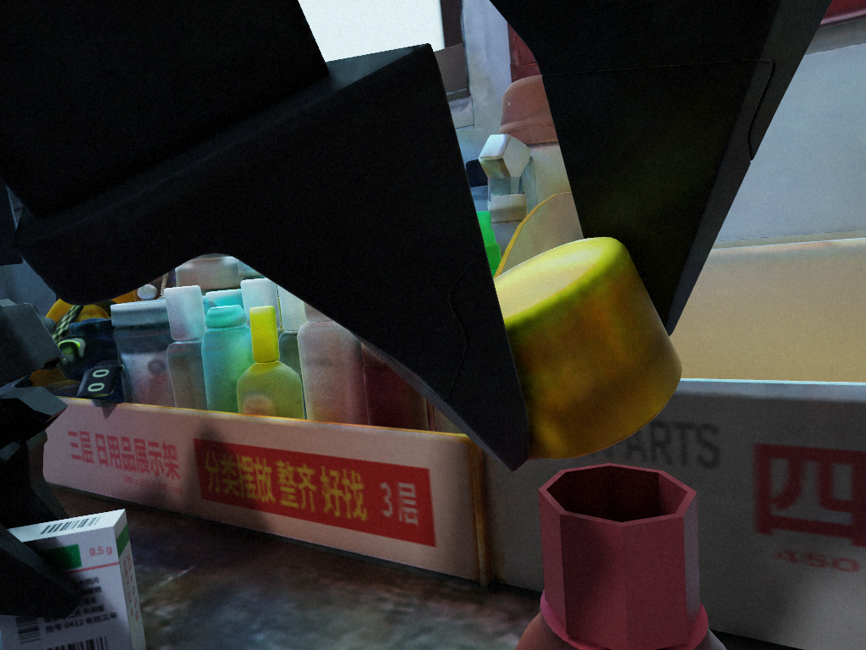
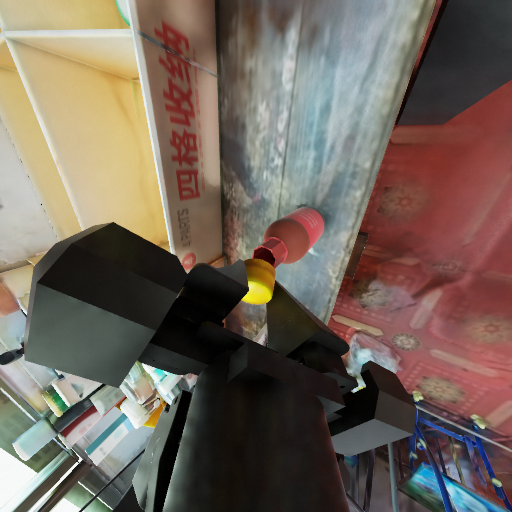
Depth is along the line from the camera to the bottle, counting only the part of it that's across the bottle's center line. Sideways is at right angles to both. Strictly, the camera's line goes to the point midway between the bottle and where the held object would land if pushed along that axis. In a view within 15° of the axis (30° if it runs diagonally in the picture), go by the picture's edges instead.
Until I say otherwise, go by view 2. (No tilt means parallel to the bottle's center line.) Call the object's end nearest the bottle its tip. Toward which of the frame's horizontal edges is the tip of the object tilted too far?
Toward the top edge

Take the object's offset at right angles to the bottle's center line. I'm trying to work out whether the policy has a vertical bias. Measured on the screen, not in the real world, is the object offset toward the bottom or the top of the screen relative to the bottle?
Bottom
